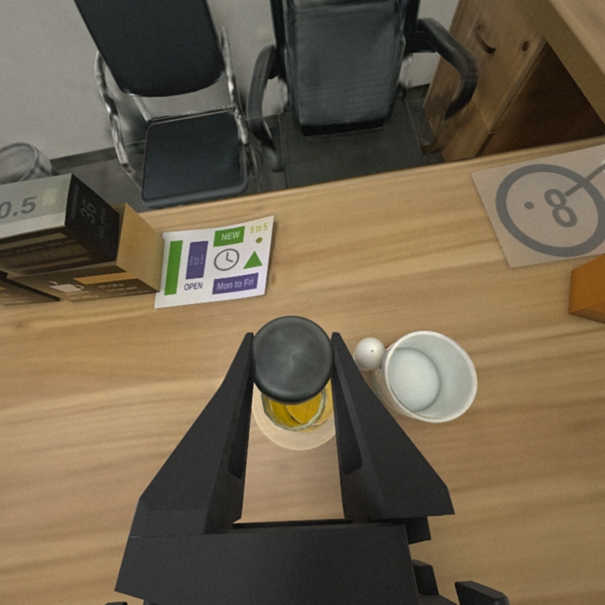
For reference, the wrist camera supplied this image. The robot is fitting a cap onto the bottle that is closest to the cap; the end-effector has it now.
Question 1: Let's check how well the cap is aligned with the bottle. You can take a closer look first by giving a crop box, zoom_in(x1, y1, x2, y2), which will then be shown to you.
zoom_in(220, 270, 400, 450)
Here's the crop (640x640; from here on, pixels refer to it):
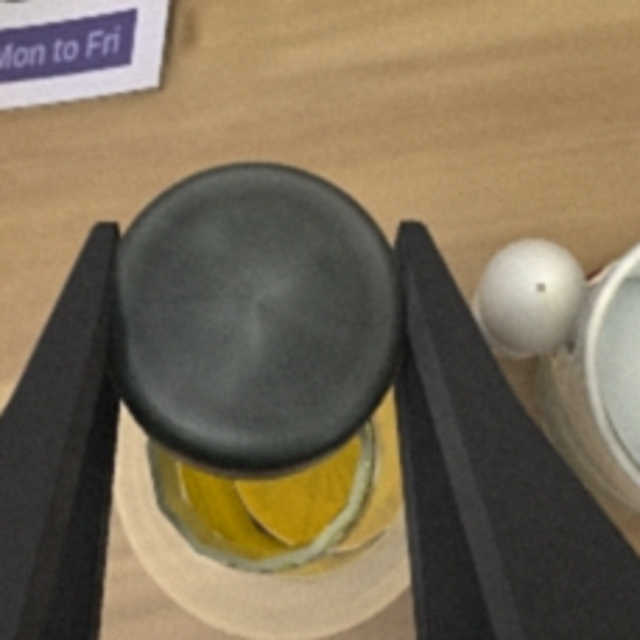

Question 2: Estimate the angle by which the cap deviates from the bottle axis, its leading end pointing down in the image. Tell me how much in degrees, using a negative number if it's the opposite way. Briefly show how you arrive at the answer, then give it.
Leading end at (253, 329)
10 mm back along its center line: (254, 314)
If it were straight, that would be at (244, 321)
The difference has a component of 7.0 px up in the image
At about 7.41 px/mm, that's 7.0 / 7.41 = 0.9 mm
Its tail end leans asin(0.9 / 10) = 5° that way, so its leading end points down in the image
=> 5

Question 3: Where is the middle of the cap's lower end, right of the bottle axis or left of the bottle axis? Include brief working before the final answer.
Leading end at (253, 329), bottle at (256, 447)
Gap along the axis ≈ 17.6 mm
Pushed straight on, it lands at (266, 341)
Its miss has a component of 8.8 px right
Scale that way ≈ 6.15 px/mm
Offset = 8.8 / 6.15 = 1.4 mm
=> Right

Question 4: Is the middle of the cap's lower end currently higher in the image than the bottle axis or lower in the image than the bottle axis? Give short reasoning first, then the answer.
Leading end at (253, 329), bottle at (256, 447)
Gap along the axis ≈ 17.6 mm
Pushed straight on, it lands at (266, 341)
Its miss has a component of 105.4 px up in the image
Scale that way ≈ 6.46 px/mm
Offset = 105.4 / 6.46 = 16.3 mm
=> Higher

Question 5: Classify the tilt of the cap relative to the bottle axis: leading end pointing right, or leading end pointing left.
Left
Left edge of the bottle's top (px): (145, 447)
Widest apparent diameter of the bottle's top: 238 px
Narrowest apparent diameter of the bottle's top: 221 px
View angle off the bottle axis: 7°
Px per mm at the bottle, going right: 6.2
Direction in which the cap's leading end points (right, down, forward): [-0.05, 0.41, 0.91]
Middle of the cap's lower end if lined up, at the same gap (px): (241, 447)
